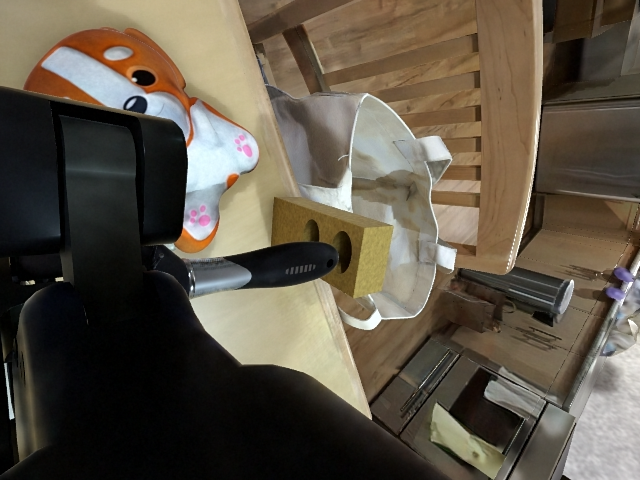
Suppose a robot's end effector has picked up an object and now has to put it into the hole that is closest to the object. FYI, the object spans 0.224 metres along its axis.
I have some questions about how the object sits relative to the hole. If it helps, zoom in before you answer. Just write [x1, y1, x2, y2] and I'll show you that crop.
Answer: [180, 130, 380, 330]
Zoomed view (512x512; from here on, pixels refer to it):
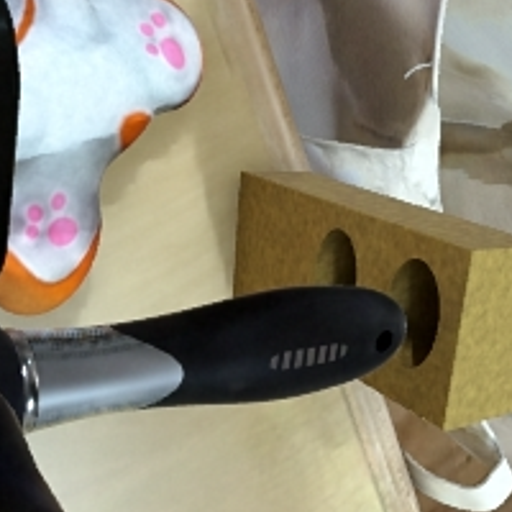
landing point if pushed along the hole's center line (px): [418, 324]
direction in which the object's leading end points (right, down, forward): [0.75, -0.08, 0.65]
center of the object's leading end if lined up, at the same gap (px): [396, 316]

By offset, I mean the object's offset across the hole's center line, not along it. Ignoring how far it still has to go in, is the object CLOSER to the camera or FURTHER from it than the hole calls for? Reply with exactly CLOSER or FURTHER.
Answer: CLOSER

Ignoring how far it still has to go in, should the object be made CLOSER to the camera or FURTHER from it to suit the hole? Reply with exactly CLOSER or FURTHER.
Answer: FURTHER

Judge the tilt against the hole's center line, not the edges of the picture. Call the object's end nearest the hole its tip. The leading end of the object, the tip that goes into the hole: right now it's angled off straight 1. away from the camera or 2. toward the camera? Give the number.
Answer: 1

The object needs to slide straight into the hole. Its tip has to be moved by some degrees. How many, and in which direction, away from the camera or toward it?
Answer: 2 degrees, toward the camera.
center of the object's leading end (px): [402, 326]
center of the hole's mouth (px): [411, 314]
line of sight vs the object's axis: 46 degrees
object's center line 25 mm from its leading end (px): [337, 337]

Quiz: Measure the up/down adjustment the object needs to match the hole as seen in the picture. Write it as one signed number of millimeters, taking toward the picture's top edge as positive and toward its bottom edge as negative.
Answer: +3.3 mm

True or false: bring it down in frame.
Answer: False
